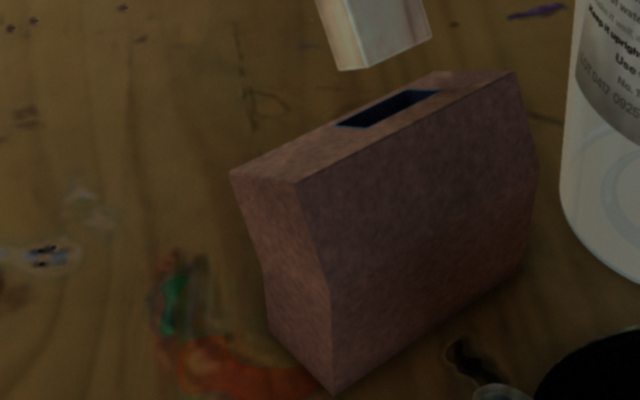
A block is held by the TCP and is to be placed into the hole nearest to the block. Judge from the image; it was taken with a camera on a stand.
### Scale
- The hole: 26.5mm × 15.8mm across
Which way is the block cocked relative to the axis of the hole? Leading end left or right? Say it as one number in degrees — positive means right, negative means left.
1.1
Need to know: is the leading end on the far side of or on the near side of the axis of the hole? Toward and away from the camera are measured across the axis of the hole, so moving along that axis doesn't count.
far side
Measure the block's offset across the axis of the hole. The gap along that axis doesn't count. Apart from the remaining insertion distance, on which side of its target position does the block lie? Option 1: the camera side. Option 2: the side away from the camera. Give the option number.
2
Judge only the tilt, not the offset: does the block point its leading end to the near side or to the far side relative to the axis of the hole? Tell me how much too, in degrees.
2.5 degrees to the near side
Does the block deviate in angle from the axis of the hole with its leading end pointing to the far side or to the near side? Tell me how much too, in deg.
2.5 degrees to the near side
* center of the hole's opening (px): [387, 108]
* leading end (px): [385, 54]
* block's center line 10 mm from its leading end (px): [374, 20]
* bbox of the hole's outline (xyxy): [334, 90, 439, 127]
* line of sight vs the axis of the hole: 75.9 degrees
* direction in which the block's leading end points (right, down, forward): [0.32, 0.91, 0.27]
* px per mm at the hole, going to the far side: 0.9
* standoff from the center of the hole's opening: 13.9 mm
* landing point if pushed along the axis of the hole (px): [399, 101]
